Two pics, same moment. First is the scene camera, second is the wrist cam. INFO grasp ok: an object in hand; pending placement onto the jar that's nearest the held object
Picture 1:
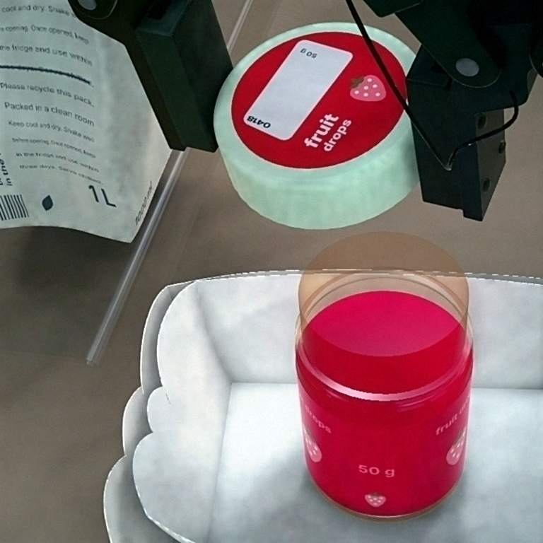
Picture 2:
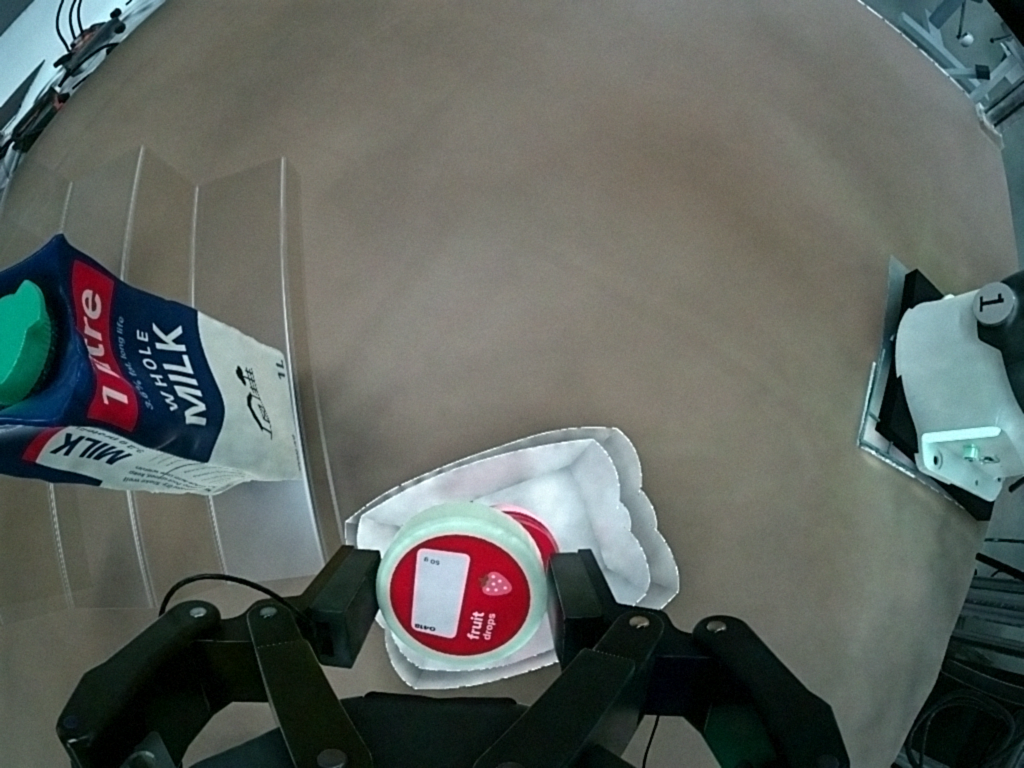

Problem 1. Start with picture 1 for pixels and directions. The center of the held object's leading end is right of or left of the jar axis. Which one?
Left

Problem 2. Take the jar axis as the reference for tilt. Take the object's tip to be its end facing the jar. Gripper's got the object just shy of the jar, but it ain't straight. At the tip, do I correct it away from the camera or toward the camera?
Toward

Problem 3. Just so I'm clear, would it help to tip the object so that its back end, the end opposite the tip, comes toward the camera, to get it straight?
No

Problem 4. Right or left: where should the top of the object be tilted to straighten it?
right

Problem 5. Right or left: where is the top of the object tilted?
left

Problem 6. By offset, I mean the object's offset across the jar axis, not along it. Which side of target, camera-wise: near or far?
Far.
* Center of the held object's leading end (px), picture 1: [329, 143]
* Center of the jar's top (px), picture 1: [382, 290]
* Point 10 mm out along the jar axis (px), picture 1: [382, 265]
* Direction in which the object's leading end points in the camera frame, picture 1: [0.20, 0.53, 0.82]
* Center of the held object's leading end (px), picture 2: [464, 576]
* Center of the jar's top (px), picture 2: [509, 575]
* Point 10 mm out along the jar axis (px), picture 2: [511, 580]
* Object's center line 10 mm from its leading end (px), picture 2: [461, 588]
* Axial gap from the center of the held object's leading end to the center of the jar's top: 41 mm
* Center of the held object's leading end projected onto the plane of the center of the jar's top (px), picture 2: [467, 555]
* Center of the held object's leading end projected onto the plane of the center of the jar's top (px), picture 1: [334, 252]

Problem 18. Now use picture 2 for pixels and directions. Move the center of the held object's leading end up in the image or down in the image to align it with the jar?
Down

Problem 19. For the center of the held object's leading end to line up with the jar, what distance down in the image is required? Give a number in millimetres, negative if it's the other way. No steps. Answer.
9

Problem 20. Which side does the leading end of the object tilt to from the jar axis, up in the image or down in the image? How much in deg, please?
12.9° up

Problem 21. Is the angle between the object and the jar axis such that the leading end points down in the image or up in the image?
Up
